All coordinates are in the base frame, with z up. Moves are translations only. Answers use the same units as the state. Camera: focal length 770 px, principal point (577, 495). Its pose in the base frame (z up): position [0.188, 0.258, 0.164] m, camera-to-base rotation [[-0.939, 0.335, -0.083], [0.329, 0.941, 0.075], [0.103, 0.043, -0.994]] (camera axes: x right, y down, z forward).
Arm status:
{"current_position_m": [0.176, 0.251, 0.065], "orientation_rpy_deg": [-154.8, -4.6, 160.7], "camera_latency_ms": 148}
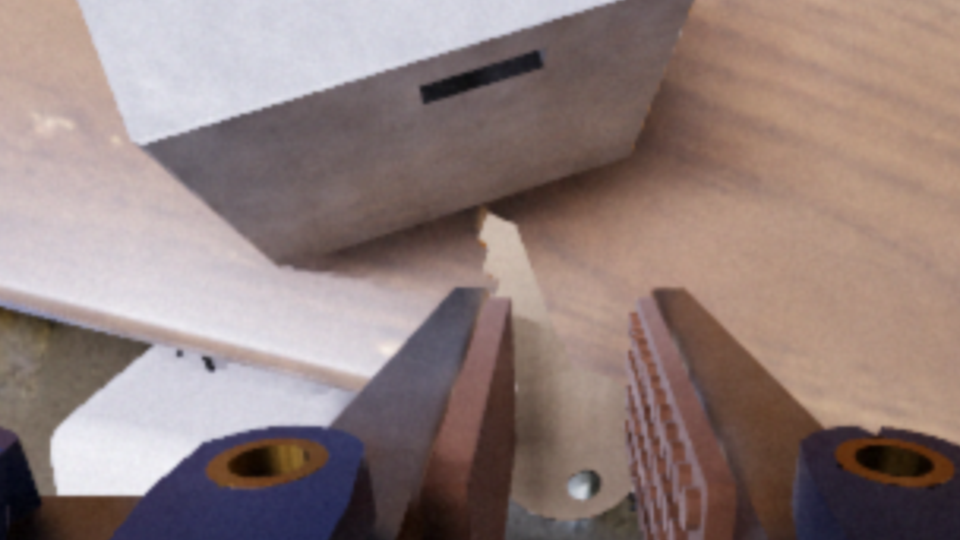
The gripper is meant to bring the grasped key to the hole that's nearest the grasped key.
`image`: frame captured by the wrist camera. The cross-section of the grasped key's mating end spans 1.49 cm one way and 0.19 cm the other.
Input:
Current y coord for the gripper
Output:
0.251 m
